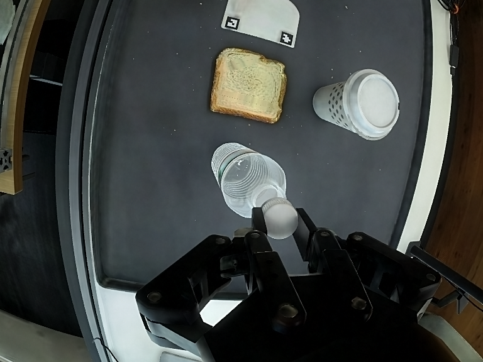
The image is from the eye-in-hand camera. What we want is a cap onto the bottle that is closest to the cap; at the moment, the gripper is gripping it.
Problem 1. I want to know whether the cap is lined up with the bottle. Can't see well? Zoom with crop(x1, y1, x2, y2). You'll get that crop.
crop(220, 150, 320, 250)
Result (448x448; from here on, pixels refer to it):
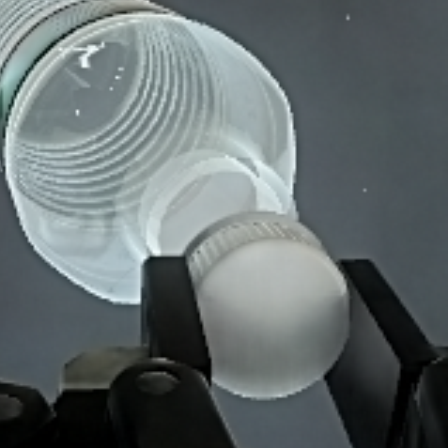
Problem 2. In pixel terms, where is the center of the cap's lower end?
[251, 291]
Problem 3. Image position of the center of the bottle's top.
[222, 234]
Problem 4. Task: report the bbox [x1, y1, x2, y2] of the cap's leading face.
[168, 209, 333, 370]
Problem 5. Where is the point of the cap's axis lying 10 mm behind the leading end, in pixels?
[263, 309]
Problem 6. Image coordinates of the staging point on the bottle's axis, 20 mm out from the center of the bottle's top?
[261, 278]
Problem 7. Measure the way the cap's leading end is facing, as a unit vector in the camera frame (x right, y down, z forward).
[-0.04, -0.14, 0.99]
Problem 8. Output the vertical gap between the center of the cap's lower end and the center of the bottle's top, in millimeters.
6.2
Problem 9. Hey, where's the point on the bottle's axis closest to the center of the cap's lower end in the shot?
[233, 247]
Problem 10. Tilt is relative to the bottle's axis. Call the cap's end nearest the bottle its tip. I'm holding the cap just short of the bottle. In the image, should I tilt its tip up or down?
Up
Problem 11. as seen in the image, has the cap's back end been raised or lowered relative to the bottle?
it's been raised.
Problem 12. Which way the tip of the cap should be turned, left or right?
It should be turned to the left.
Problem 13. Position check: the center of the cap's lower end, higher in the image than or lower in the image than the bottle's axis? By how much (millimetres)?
8.0 mm lower
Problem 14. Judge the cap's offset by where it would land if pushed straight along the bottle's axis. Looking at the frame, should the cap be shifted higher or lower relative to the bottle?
Higher
